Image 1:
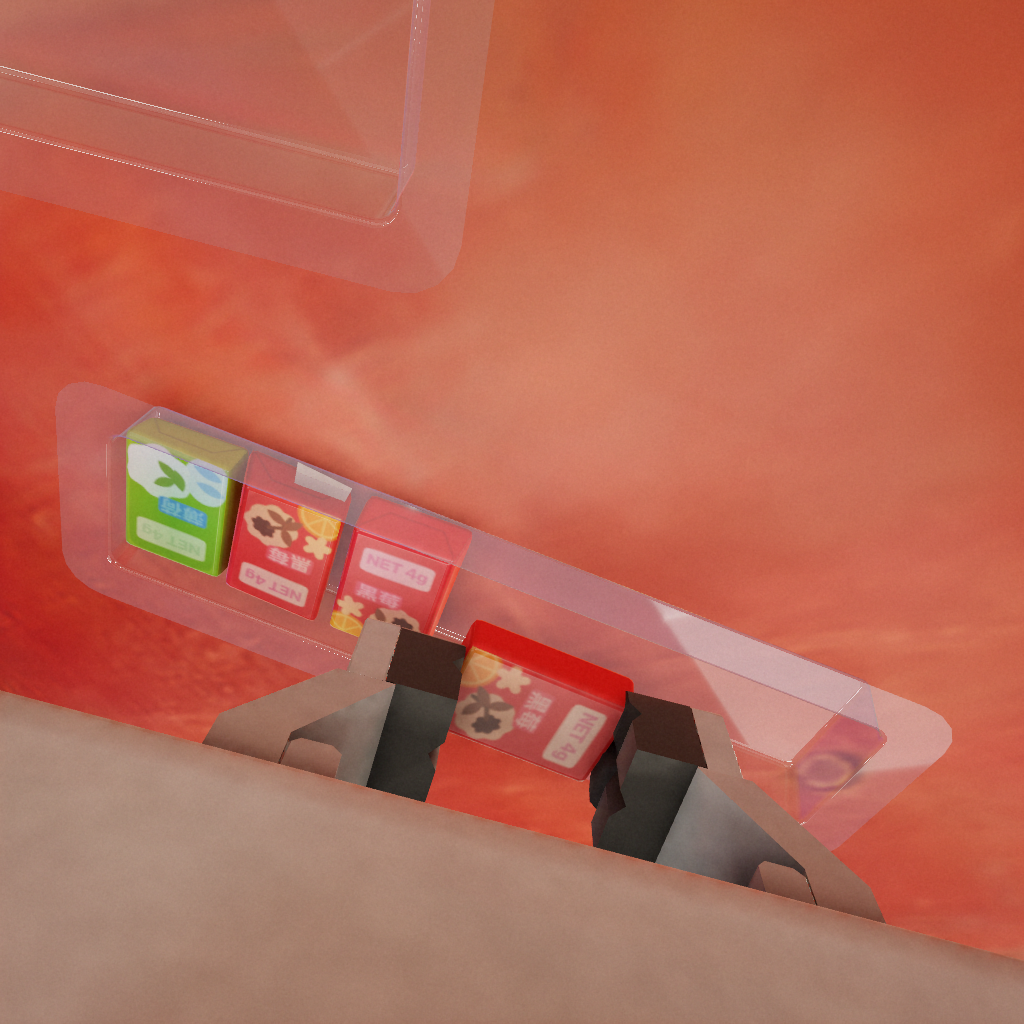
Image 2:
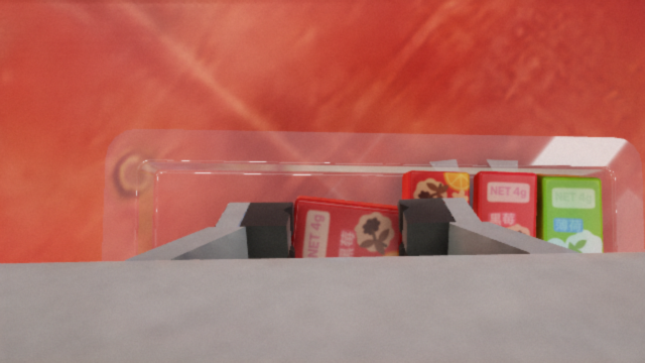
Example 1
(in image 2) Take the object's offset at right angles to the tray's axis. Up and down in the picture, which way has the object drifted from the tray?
Down

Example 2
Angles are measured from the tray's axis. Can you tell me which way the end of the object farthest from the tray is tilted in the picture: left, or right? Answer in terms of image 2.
Left

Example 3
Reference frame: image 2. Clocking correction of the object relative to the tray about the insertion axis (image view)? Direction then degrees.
CCW 5 deg

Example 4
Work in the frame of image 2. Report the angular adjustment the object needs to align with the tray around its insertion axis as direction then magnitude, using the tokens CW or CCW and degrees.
CCW 5

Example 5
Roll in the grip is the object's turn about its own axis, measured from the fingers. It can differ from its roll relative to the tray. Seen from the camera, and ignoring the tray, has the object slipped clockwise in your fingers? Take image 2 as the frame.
Yes

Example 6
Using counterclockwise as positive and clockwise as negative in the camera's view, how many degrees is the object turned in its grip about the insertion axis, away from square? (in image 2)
-7°

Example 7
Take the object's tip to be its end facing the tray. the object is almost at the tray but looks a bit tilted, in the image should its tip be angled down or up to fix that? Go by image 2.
its tip should be angled down.

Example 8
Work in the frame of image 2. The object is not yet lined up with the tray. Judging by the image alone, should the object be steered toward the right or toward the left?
Toward the right
